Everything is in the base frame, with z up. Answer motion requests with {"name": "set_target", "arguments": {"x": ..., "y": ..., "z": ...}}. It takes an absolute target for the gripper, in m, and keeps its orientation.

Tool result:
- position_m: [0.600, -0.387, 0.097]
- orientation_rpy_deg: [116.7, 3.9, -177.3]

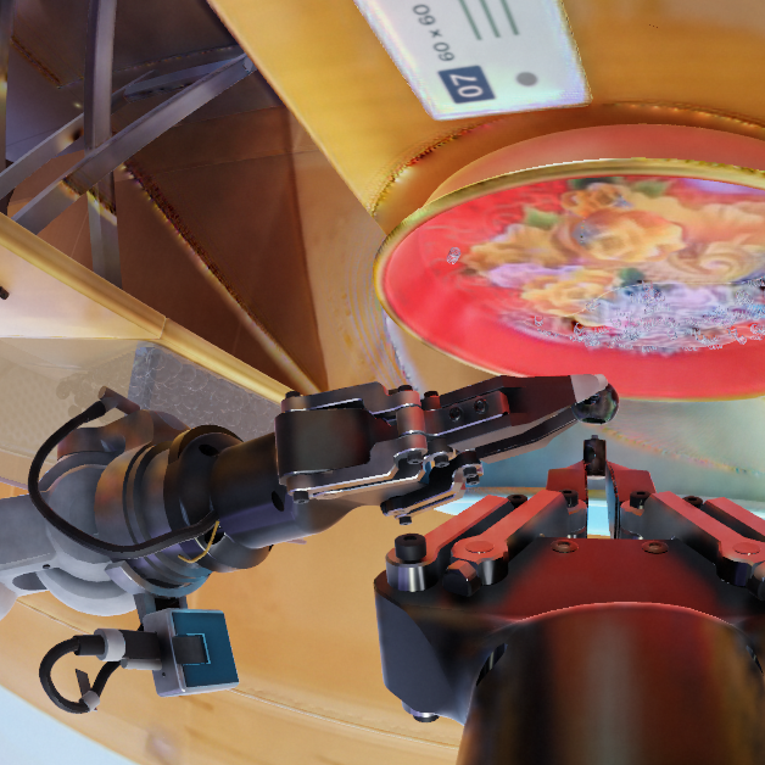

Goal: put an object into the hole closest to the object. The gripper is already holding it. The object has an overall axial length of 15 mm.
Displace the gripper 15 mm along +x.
{"name": "set_target", "arguments": {"x": 0.615, "y": -0.387, "z": 0.097}}
